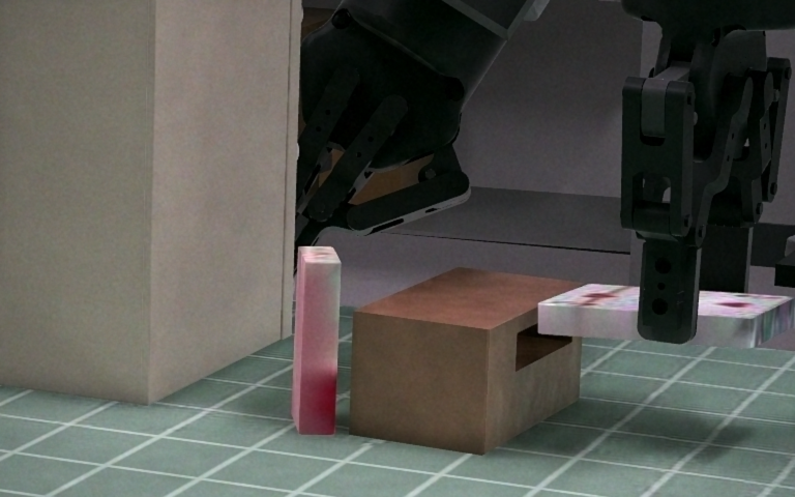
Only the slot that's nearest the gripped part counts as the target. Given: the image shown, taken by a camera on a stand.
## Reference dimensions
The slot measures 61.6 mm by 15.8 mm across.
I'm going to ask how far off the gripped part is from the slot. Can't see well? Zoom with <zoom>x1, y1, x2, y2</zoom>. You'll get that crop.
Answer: <zoom>385, 50, 795, 460</zoom>
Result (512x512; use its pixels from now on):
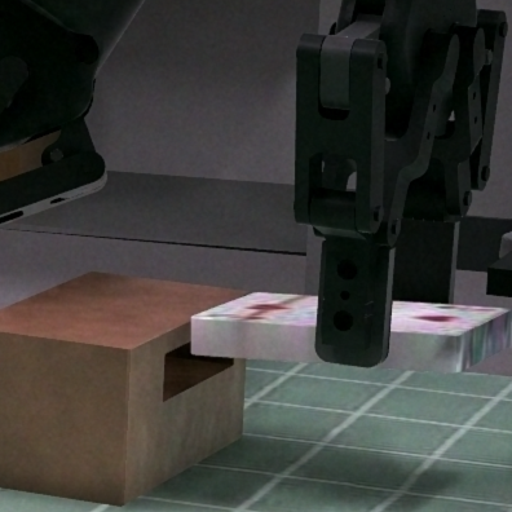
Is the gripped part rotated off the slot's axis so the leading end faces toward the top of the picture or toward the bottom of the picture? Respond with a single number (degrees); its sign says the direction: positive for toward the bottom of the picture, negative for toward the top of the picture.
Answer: +3.4
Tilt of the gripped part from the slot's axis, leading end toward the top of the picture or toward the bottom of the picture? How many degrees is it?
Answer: 3.4 deg down
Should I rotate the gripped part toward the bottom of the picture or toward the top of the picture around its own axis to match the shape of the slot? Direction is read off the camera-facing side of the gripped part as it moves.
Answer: Down
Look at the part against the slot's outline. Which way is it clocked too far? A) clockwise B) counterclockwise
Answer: A
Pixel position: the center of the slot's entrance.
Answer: (200, 359)
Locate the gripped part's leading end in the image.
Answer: (221, 322)
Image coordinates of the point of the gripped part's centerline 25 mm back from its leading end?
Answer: (293, 327)
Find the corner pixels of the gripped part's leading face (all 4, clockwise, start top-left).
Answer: (188, 316), (252, 291), (251, 328), (188, 354)
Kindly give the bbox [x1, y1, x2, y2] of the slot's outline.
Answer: [162, 318, 235, 402]
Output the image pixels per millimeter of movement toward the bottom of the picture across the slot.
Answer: 3.1
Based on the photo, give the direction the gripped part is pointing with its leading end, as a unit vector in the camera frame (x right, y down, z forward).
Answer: [-0.91, -0.06, 0.41]
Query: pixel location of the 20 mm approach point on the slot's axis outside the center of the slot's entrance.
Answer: (257, 367)
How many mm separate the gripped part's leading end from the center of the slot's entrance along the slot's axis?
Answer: 5.6 mm
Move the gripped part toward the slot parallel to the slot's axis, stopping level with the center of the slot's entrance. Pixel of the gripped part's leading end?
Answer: (204, 320)
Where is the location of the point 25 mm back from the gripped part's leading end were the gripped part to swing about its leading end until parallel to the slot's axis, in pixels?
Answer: (293, 332)
